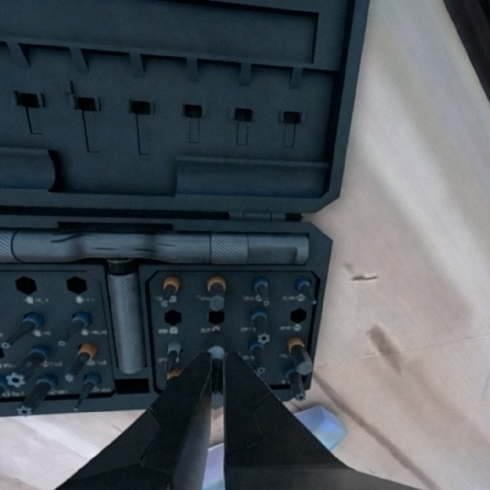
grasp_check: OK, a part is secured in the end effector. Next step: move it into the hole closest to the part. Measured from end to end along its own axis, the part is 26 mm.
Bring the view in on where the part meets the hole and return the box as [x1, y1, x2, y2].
[150, 270, 270, 390]
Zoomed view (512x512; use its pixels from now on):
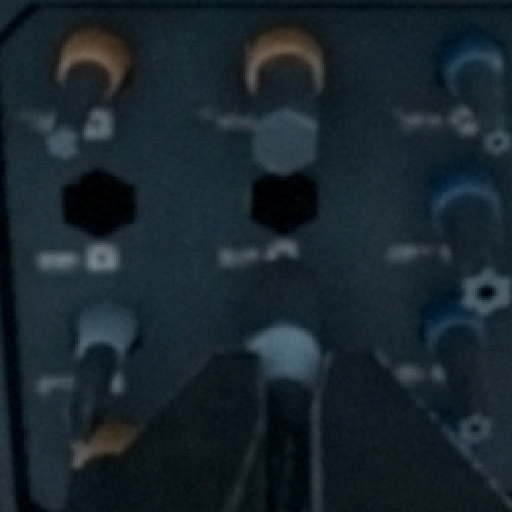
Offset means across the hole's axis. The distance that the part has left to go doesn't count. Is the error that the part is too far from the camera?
Yes
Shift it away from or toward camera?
Toward
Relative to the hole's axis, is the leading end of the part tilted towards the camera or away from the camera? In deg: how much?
Towards, 1 degree
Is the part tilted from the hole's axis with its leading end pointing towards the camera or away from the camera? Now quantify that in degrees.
Towards, 1 degree
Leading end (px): (283, 281)
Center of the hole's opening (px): (284, 200)
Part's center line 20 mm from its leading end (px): (282, 456)
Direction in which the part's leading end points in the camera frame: [-0.10, -0.32, 0.94]
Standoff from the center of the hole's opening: 9 mm
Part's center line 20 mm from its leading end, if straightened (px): (281, 452)
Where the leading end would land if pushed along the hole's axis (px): (284, 226)
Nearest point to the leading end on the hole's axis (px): (283, 254)
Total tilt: 1 degree
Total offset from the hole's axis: 3 mm
